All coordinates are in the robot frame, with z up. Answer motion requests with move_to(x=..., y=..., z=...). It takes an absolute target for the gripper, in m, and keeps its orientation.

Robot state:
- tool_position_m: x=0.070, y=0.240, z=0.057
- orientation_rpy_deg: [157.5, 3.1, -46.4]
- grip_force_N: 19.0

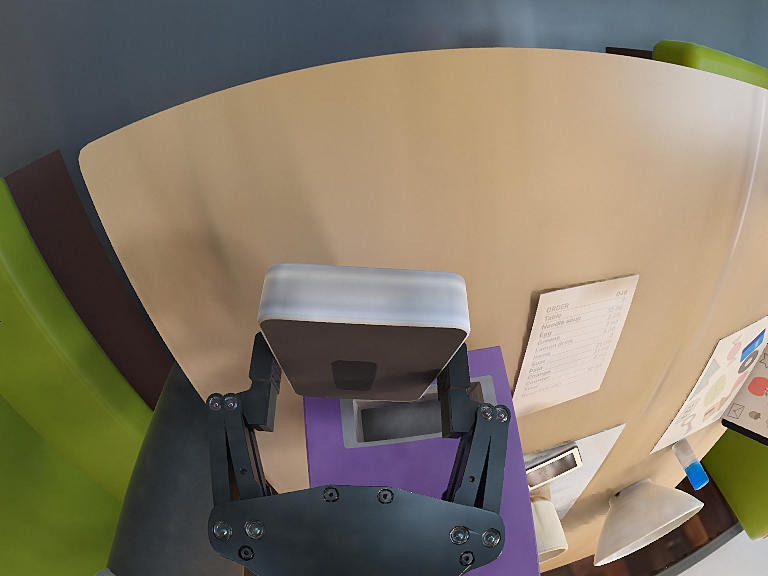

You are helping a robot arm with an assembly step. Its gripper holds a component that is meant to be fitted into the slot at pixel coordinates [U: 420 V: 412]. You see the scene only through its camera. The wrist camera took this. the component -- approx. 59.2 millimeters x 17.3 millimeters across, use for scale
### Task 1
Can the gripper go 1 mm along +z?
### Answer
move_to(x=0.070, y=0.240, z=0.058)
